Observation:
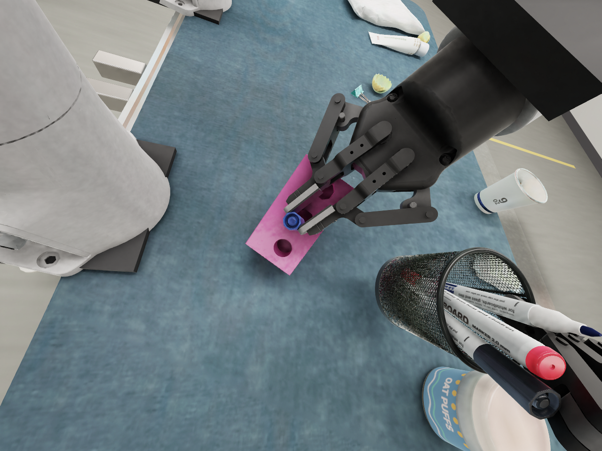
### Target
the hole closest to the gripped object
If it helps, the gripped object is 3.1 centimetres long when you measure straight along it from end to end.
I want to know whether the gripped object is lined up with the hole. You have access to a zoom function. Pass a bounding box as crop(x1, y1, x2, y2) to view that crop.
crop(250, 180, 350, 280)
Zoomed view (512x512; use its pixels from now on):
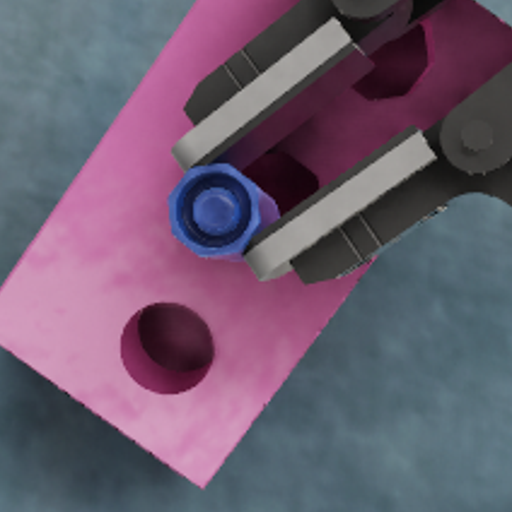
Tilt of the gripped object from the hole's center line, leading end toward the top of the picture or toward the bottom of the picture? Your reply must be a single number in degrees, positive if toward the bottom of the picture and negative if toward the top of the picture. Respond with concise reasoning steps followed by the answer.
Leading end at [242, 223]
30 mm back along its center line: [214, 210]
If it were straight, that would be at [224, 243]
The difference has a component of 33.0 px toward the top of the picture
At about 5.81 px/mm, that's 33.0 / 5.81 = 5.7 mm
Its tail end leans asin(5.7 / 30) = 11° that way, so its leading end points toward the bottom of the picture
Answer: 11
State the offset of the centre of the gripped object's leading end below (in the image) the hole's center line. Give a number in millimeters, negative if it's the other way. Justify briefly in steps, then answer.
Leading end at [242, 223], hole at [272, 202]
Gap along the axis ≈ 3.8 mm
Pushed straight in, it lands at [244, 221]
Its miss has a component of 18.9 px toward the bottom of the picture
Scale that way ≈ 4.91 px/mm
Offset = 18.9 / 4.91 = 3.8 mm
Answer: 3.8
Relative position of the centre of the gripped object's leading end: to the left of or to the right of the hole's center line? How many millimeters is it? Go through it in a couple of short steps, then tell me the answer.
Leading end at [242, 223], hole at [272, 202]
Gap along the axis ≈ 3.8 mm
Pushed straight in, it lands at [244, 221]
Its miss has a component of 27.7 px to the left
Scale that way ≈ 4.94 px/mm
Offset = 27.7 / 4.94 = 5.6 mm
Answer: 5.6 mm left
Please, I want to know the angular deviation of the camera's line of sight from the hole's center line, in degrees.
7
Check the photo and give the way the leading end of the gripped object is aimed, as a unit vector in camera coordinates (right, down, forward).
[0.14, 0.07, 0.99]
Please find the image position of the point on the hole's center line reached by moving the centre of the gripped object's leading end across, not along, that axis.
[270, 204]
